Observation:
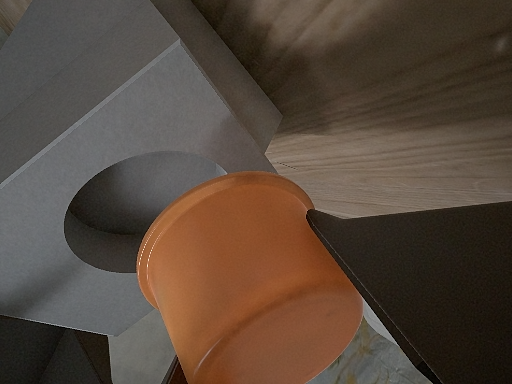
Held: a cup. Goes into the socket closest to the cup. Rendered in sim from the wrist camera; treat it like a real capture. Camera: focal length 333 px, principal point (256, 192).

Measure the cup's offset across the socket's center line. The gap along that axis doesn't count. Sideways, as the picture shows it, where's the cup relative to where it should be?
Too far right
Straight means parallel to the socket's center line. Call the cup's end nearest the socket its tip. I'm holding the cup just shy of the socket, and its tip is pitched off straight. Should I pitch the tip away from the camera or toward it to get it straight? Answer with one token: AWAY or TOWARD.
TOWARD
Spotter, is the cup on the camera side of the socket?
Yes
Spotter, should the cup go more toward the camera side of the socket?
No
